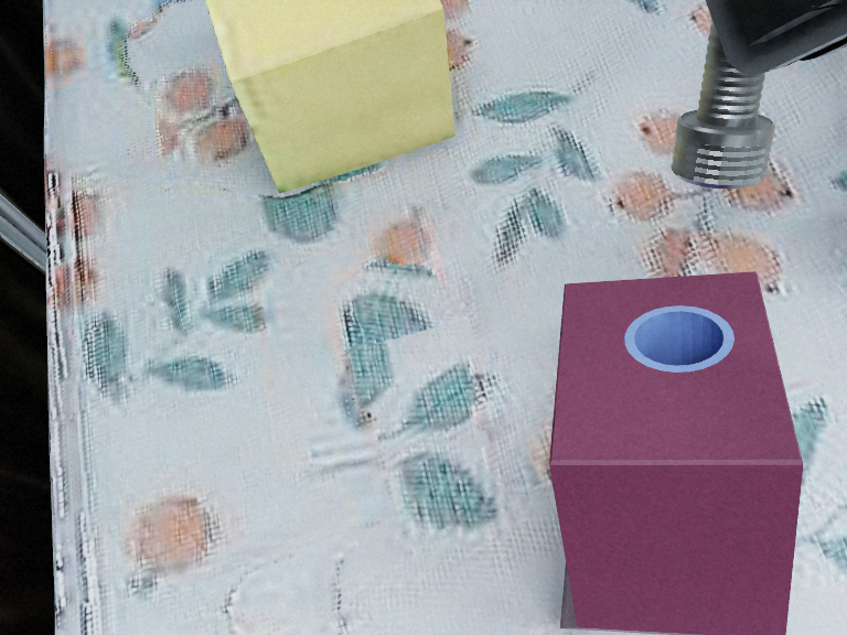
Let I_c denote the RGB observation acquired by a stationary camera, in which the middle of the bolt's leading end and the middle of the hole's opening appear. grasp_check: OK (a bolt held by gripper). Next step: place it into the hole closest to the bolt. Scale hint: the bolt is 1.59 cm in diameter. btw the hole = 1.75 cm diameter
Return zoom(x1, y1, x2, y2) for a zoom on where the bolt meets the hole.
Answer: zoom(447, 0, 847, 400)
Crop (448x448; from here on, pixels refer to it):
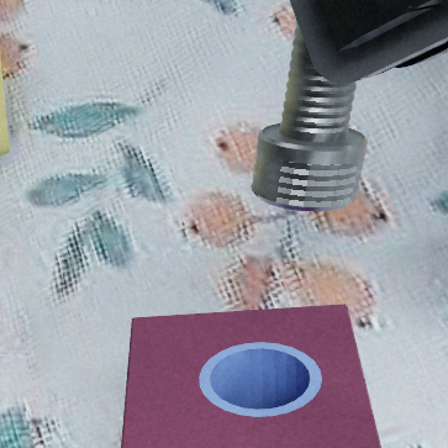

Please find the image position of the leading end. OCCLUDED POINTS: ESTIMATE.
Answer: [302, 196]

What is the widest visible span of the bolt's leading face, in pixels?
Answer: 107

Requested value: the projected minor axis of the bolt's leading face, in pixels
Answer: 31

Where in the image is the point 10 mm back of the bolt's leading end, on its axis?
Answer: [312, 133]

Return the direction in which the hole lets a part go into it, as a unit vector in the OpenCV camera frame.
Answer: [0.21, 0.79, 0.58]

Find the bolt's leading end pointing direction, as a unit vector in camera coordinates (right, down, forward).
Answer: [0.02, 0.88, 0.48]

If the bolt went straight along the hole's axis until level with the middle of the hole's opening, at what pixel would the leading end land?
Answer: [301, 372]

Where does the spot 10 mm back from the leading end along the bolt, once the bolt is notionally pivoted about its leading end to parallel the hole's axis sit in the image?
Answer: [302, 138]

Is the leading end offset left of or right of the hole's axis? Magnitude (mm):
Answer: 7.3 mm right

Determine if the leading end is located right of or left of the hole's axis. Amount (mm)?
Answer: 7.3 mm right

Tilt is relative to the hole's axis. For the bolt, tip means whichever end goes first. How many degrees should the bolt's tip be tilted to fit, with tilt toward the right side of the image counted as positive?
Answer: 9°

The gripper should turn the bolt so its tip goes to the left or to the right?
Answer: So the tip goes to the right.

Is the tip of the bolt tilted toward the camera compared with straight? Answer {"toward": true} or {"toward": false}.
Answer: {"toward": true}

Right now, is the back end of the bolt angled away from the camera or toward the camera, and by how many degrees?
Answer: Away from the camera, 11 degrees

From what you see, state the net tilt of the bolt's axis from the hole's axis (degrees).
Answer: 14
